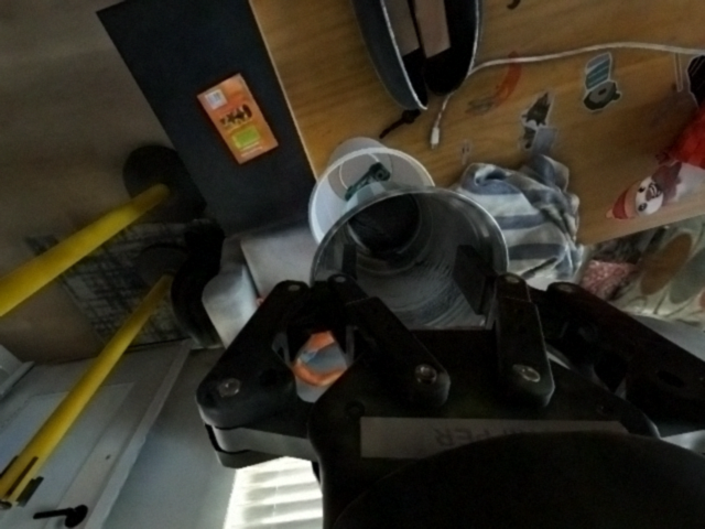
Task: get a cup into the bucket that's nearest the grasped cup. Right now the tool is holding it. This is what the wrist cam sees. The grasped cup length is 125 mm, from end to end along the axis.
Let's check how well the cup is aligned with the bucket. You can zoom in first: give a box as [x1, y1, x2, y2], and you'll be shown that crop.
[230, 60, 570, 400]
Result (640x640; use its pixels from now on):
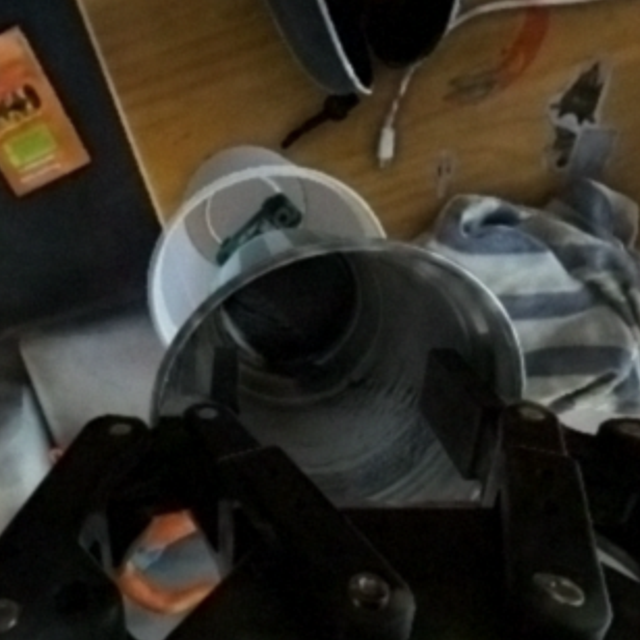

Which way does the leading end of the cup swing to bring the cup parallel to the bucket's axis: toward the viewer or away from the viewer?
toward

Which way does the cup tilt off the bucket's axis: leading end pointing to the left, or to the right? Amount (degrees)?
right, 1°

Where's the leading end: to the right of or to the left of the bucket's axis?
right

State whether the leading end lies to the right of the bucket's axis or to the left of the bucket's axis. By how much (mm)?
right, 6 mm

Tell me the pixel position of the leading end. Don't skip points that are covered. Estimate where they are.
[285, 298]

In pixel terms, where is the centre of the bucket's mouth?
[271, 296]

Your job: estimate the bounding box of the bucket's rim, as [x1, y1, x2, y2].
[155, 175, 385, 391]

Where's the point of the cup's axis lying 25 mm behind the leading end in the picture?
[290, 314]

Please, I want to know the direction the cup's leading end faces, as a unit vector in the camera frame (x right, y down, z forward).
[-0.01, -0.42, 0.91]

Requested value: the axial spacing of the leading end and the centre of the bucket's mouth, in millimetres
5 mm

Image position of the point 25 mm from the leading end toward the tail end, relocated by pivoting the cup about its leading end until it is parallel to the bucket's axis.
[294, 322]

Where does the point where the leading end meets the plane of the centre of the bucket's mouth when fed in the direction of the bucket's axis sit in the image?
[283, 294]
